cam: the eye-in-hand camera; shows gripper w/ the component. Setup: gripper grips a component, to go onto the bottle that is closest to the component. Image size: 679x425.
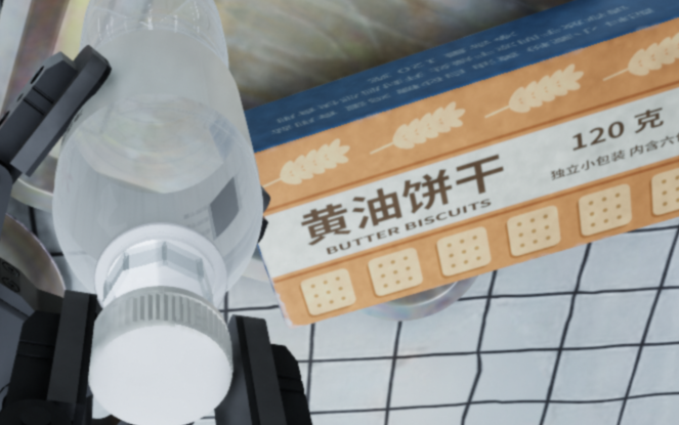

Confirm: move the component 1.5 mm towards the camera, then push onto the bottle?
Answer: Not yet. Swing the component's tail end 3° towards the camera, pivoting on its leading end. Then make that move, and slide it straight on.
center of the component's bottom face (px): (160, 340)
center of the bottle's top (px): (158, 308)
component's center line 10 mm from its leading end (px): (160, 372)
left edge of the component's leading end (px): (90, 342)
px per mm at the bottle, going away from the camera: 3.8
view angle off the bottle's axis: 34°
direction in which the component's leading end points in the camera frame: [-0.06, -0.60, 0.80]
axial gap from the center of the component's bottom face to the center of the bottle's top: 9.9 mm
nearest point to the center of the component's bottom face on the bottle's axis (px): (159, 335)
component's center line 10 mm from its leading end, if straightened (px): (161, 370)
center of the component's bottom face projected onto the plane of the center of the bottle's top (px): (159, 314)
